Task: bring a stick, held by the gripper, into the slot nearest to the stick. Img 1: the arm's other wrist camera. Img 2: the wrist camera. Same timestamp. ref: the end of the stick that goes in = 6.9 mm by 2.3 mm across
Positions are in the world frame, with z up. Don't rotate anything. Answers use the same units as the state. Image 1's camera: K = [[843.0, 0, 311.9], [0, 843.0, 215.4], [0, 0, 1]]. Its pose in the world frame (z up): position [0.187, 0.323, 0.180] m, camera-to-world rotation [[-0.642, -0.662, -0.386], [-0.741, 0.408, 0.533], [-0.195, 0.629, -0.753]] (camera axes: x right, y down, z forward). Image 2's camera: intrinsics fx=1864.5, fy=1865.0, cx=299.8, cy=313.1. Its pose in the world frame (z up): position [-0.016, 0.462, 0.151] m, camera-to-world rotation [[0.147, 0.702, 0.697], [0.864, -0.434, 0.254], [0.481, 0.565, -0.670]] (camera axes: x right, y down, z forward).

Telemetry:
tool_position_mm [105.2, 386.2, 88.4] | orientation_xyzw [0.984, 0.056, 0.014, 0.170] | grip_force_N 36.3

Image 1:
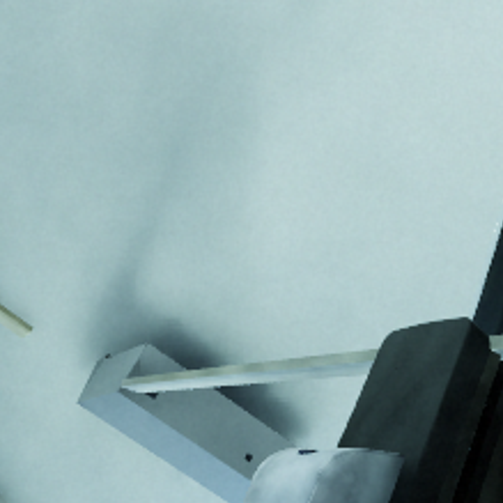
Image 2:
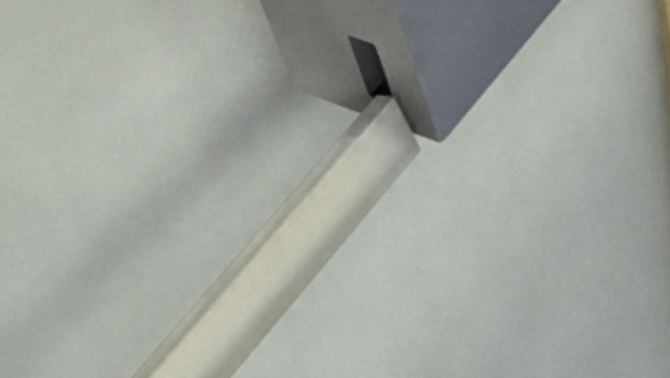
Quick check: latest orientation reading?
[0.984, 0.056, 0.014, 0.170]
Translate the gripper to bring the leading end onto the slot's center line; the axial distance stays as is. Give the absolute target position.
[100.6, 384.6, 86.3]
